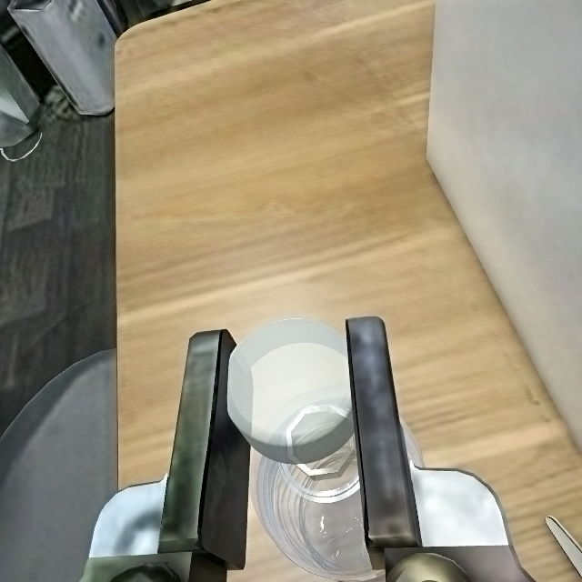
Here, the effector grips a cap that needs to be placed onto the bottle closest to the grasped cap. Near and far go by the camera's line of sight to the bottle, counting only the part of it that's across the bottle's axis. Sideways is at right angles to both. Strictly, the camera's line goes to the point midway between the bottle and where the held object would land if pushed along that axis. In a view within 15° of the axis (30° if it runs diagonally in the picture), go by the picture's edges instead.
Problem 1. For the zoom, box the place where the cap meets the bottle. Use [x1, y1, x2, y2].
[120, 262, 440, 582]
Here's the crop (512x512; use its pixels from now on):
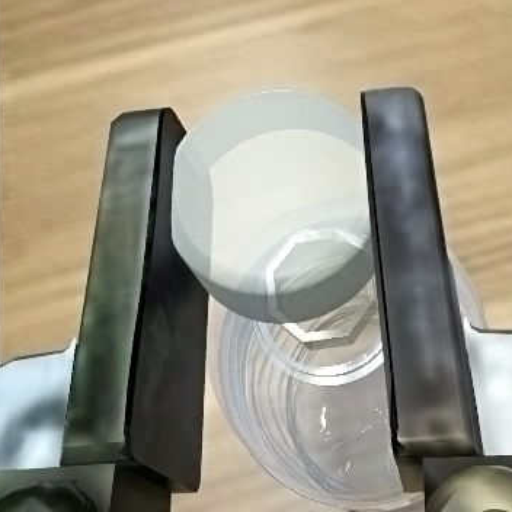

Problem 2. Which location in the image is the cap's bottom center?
(286, 219)

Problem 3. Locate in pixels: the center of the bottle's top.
(319, 284)

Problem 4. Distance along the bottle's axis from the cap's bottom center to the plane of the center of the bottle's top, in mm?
49.1 mm

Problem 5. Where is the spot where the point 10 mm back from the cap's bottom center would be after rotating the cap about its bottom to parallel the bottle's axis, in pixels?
(271, 188)

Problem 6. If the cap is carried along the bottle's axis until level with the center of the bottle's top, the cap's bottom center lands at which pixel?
(333, 313)

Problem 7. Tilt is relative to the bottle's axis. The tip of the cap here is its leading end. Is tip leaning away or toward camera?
toward

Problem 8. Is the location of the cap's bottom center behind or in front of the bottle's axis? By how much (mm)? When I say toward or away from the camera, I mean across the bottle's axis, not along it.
5.8 mm in front

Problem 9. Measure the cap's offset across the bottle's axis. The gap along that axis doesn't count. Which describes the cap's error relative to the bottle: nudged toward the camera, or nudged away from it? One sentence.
It's nudged toward the camera.

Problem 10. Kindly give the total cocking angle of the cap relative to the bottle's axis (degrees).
5
